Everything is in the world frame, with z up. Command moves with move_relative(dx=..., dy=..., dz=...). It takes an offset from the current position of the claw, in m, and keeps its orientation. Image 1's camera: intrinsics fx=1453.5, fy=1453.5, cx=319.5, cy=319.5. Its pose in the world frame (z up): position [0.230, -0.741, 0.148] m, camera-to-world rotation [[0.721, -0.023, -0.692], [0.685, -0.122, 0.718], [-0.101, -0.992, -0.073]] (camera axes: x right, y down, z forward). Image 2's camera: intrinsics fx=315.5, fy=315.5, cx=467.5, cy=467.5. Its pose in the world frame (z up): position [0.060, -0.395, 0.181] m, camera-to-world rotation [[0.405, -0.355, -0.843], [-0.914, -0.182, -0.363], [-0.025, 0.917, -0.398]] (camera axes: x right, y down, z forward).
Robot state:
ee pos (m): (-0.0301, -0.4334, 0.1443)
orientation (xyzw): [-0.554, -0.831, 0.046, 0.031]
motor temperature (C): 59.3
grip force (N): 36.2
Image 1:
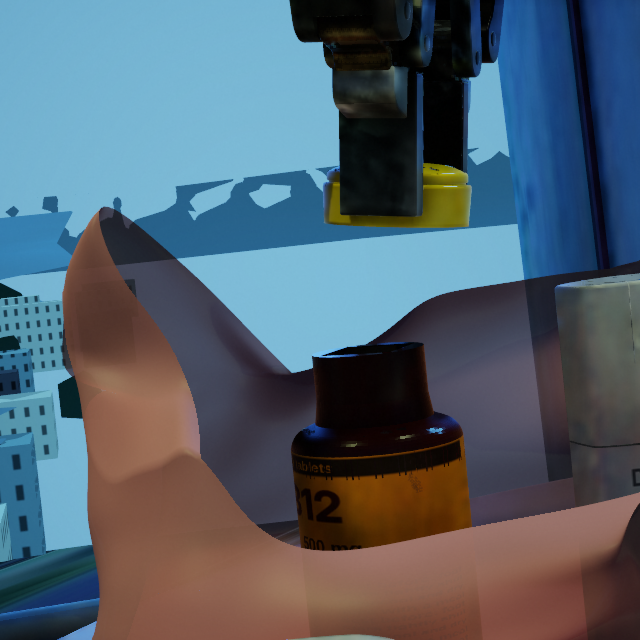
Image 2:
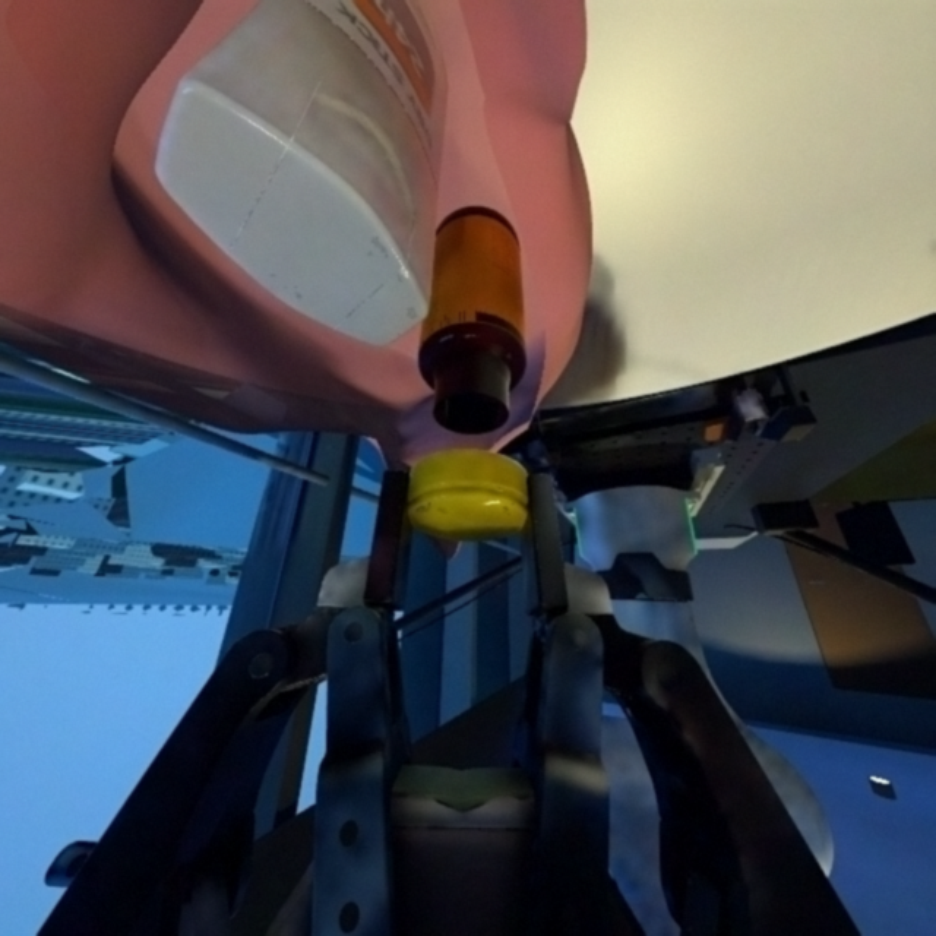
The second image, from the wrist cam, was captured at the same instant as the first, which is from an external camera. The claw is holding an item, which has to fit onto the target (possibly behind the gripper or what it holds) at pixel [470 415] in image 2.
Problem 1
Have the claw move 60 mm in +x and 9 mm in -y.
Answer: move_relative(dx=0.0600, dy=-0.0090, dz=0.0000)

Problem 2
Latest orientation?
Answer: [-0.554, -0.831, 0.046, 0.031]

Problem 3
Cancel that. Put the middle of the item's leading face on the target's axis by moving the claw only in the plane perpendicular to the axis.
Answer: move_relative(dx=-0.0107, dy=-0.0049, dz=0.0000)
